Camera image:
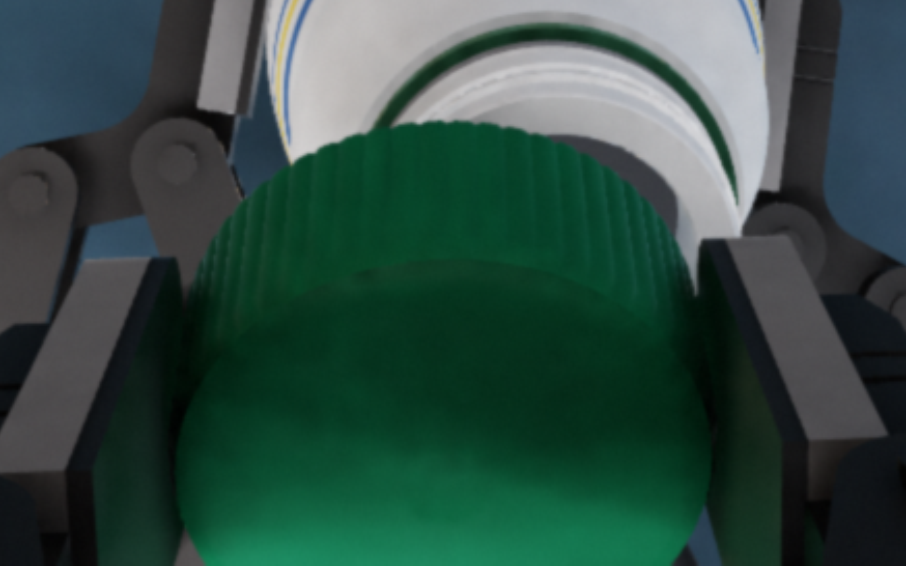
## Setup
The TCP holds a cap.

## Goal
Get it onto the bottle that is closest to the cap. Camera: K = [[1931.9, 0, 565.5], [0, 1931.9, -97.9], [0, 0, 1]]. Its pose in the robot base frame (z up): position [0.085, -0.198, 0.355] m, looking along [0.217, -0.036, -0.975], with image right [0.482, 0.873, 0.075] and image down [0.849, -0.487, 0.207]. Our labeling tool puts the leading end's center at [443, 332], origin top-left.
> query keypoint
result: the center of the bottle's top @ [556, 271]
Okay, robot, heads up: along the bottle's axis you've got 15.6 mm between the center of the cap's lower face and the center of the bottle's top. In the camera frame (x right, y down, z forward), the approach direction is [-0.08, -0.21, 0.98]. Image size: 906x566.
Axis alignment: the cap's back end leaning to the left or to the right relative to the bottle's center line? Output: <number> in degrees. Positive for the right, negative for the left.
-1.5
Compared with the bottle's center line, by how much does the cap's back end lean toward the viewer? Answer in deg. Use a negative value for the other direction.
-14.8
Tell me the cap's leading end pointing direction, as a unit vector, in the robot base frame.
[-0.22, 0.13, -0.97]
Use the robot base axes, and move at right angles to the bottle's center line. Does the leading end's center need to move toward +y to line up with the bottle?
Yes
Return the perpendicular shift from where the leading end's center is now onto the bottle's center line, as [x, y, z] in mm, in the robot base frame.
[6.4, 8.4, 0.0]
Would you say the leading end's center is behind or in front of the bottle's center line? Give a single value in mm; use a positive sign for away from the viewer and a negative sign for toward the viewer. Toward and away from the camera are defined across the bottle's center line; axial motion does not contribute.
-2
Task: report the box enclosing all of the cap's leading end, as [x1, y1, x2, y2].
[185, 118, 696, 523]
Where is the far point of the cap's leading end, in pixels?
[468, 521]
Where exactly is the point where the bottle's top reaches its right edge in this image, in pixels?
[744, 249]
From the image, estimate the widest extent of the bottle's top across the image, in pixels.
378
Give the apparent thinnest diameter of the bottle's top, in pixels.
349
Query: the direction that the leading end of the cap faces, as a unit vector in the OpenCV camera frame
[-0.07, -0.45, 0.89]
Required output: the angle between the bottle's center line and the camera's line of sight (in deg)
23.1
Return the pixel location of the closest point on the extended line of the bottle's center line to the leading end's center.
[569, 345]
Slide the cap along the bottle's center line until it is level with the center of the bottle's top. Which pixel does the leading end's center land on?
[440, 259]
